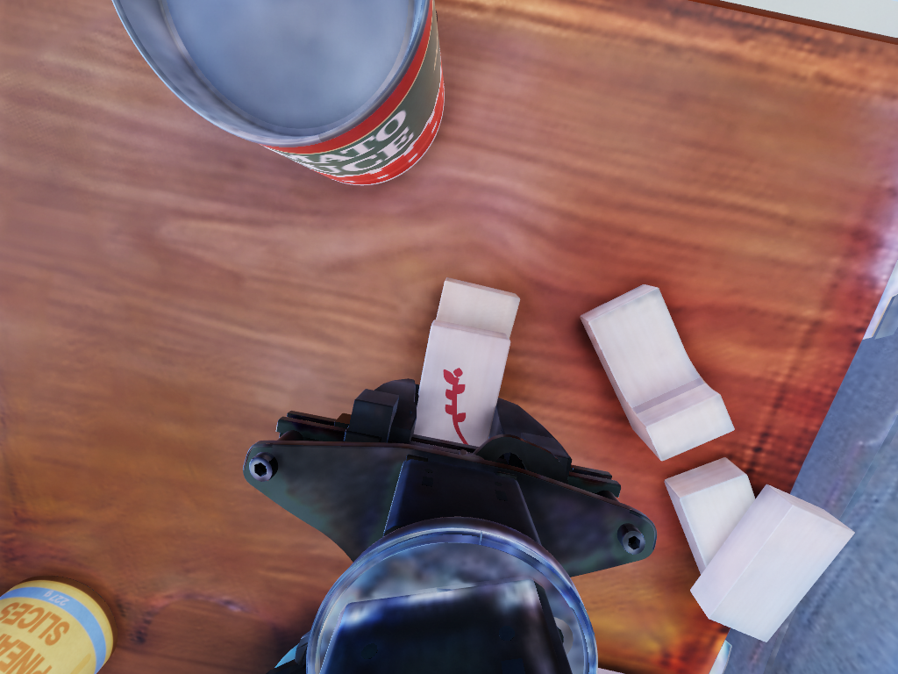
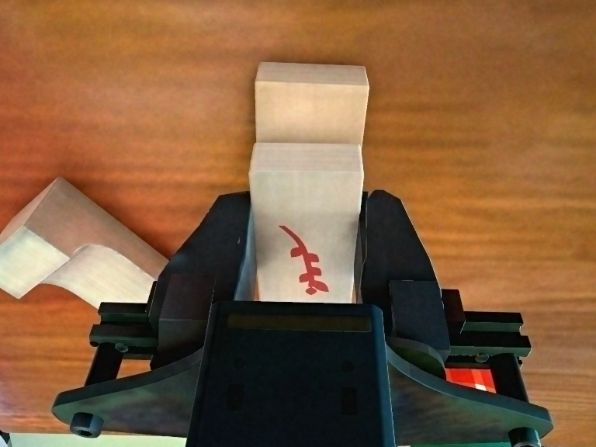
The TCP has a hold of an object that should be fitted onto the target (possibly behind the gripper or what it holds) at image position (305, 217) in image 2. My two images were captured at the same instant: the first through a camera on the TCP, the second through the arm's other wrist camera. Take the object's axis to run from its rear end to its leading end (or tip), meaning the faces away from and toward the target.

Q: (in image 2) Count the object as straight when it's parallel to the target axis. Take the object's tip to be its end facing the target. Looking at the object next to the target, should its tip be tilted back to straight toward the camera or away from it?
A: Its tip should be tilted back away from the camera.
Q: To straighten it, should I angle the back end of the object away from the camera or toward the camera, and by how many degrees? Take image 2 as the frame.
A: Toward the camera, 3.3 degrees
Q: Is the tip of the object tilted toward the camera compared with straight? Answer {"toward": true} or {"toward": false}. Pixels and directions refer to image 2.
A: {"toward": true}
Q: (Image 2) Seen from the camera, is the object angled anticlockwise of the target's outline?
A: Yes
